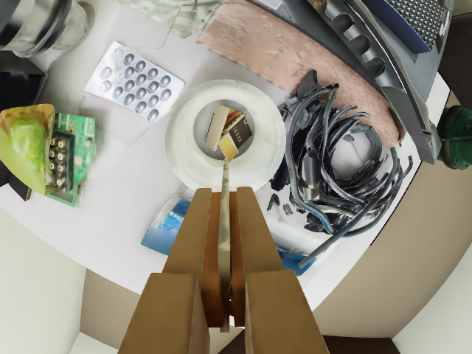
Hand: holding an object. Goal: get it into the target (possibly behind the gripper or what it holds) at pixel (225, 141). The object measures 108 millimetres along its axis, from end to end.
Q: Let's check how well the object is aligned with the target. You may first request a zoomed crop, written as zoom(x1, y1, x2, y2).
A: zoom(80, 50, 290, 260)
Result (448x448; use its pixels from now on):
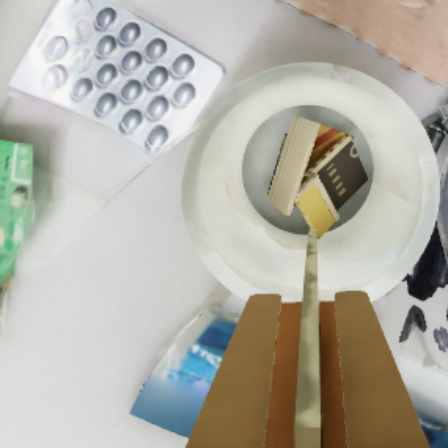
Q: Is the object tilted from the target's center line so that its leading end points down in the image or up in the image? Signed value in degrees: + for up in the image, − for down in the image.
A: -1
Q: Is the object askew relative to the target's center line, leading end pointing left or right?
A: Right
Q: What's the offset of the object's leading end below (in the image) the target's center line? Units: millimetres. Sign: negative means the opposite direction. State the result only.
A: 8.5
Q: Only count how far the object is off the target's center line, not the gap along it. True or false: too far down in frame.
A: True
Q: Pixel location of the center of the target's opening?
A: (311, 194)
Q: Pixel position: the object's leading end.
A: (312, 230)
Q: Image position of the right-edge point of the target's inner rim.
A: (436, 194)
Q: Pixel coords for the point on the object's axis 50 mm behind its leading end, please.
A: (311, 284)
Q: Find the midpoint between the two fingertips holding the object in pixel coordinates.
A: (310, 338)
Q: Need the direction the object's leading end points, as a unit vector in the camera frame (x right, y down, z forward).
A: [-0.04, -0.28, 0.96]
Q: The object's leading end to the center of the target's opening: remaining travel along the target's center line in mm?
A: Can't tell exactly when looking along the axis: roughly 2 to 18 mm. A side view would settle it.
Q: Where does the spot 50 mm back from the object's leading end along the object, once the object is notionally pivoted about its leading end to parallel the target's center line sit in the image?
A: (319, 289)
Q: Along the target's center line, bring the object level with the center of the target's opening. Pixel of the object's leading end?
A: (311, 221)
